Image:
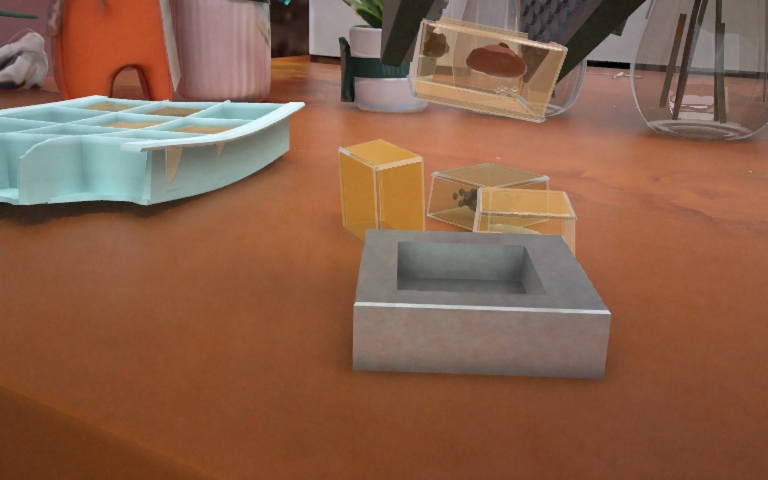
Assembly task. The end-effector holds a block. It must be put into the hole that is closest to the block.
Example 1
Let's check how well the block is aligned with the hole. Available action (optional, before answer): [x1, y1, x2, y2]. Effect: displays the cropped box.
[260, 0, 640, 380]
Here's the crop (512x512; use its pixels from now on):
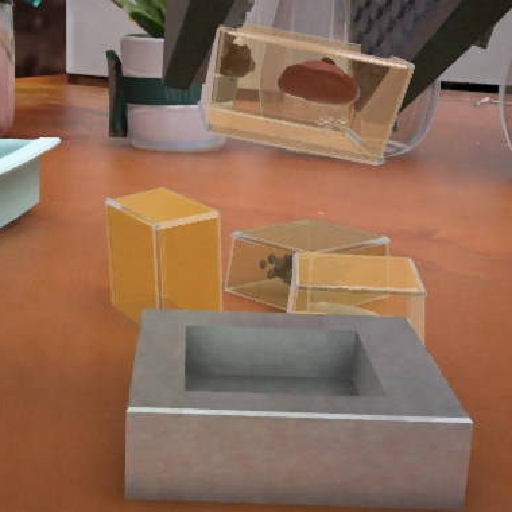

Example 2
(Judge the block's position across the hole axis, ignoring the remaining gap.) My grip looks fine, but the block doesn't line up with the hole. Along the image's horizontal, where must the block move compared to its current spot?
To the right of it.

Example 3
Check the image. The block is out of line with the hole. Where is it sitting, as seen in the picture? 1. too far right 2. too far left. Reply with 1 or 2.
2

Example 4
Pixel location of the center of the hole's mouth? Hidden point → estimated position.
[277, 358]

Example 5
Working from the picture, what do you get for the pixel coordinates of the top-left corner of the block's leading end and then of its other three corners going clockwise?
[195, 107], [350, 137], [384, 168], [203, 133]

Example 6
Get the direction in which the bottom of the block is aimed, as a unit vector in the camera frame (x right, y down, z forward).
[-0.19, 0.93, 0.31]

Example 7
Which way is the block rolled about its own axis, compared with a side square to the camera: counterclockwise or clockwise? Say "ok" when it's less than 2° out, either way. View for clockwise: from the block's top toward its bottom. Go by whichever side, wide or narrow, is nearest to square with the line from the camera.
counterclockwise

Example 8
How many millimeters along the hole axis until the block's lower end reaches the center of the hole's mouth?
37.5 mm

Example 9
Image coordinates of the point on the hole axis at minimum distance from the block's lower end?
[290, 138]

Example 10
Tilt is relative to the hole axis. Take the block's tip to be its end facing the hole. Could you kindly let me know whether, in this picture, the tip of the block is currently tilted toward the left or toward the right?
The tip is tilted toward the left.

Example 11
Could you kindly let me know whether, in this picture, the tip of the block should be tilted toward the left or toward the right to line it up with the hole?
The tip should be tilted toward the right.

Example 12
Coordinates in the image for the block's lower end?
[283, 135]

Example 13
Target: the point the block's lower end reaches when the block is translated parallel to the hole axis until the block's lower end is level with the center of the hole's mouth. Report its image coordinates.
[270, 350]

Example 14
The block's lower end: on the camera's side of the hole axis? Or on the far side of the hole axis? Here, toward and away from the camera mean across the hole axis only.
far side

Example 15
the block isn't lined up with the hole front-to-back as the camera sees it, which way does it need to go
forward, toward the camera

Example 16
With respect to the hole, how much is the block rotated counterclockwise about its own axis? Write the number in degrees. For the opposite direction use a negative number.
+2

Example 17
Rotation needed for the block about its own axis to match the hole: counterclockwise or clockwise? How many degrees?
clockwise, 2°

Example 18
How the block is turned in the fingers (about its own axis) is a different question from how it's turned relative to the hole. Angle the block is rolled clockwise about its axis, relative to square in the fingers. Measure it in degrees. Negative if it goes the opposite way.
+9
